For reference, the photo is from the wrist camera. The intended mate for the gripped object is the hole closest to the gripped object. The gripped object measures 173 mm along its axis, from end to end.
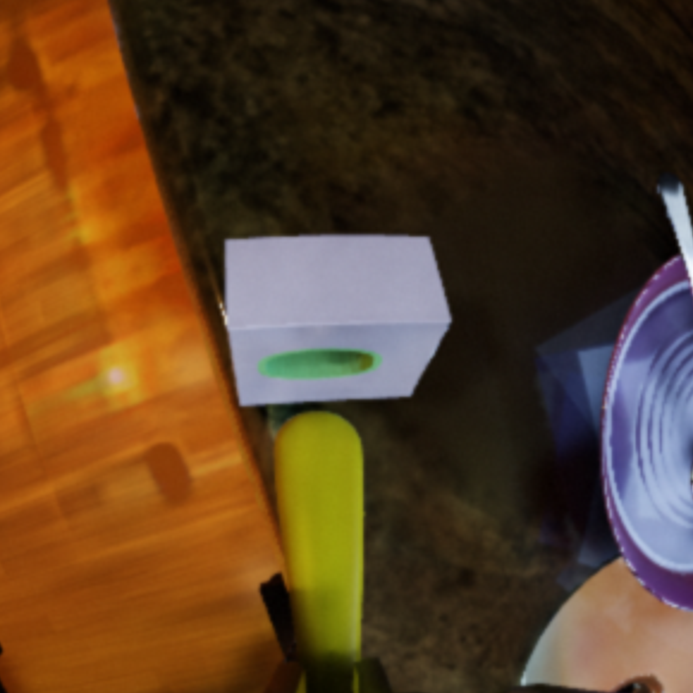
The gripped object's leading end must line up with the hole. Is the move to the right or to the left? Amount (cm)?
0.26 cm right

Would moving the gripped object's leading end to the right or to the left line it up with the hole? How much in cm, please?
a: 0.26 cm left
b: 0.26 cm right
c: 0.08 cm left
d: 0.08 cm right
b

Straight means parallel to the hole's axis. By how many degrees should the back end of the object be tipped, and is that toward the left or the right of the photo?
3°, toward the right.

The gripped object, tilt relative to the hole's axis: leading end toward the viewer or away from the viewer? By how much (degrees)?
0°

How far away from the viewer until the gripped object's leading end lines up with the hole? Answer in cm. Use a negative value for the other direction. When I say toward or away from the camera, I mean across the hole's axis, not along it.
-0.63

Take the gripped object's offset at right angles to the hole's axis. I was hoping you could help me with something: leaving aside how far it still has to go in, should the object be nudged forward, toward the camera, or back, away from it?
forward
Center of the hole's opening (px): [320, 364]
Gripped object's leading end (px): [315, 412]
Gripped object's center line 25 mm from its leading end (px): [320, 502]
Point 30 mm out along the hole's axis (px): [331, 472]
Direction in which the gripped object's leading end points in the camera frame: [-0.04, -0.96, 0.29]
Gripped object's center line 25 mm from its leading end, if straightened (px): [324, 502]
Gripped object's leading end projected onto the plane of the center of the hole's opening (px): [311, 376]
